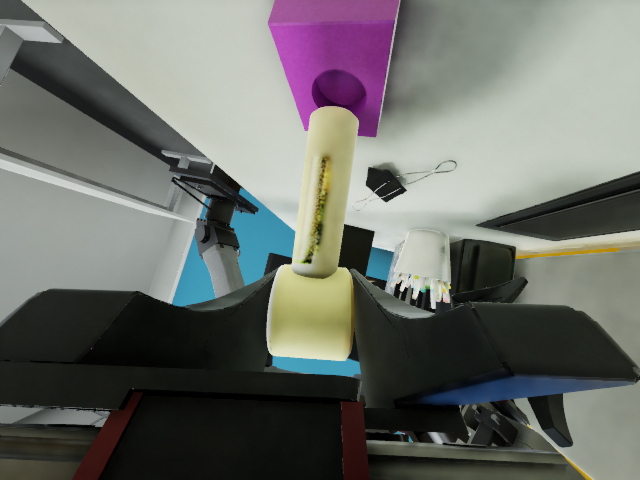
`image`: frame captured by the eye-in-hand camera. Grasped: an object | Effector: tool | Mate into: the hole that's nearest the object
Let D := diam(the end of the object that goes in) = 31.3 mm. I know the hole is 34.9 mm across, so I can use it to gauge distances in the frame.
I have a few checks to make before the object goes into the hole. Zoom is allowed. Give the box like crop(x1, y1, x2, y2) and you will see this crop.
crop(170, 10, 490, 330)
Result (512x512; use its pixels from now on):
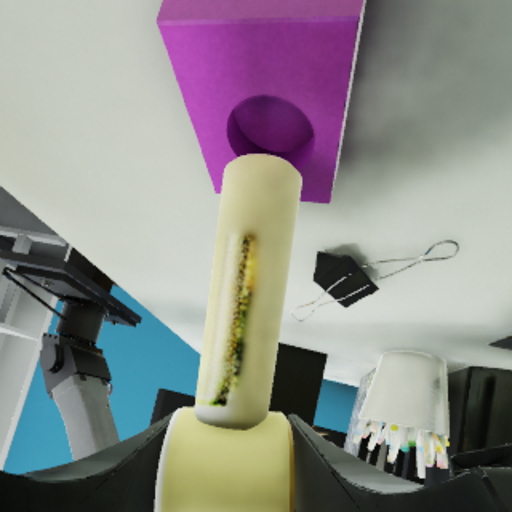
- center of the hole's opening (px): (269, 140)
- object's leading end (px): (261, 172)
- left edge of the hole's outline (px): (226, 126)
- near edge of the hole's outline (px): (280, 97)
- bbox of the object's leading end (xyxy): [225, 150, 298, 189]
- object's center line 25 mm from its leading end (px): (255, 237)
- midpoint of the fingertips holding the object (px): (233, 409)
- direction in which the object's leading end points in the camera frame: [0.09, -0.99, -0.10]
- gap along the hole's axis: 11.9 mm
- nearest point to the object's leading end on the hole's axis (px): (263, 167)
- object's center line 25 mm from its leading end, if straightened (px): (247, 230)
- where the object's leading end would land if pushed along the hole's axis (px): (268, 146)

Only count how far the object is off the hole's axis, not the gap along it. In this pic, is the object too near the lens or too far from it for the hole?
Too far

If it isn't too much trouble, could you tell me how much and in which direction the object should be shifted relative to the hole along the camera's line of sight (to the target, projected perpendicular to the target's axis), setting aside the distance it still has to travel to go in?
2.7 mm toward the camera

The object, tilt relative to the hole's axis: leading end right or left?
left

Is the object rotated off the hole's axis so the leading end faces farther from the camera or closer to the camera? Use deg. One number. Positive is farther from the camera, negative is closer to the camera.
-12.5

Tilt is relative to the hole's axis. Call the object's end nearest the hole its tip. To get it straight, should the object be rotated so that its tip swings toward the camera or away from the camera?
Away from the camera
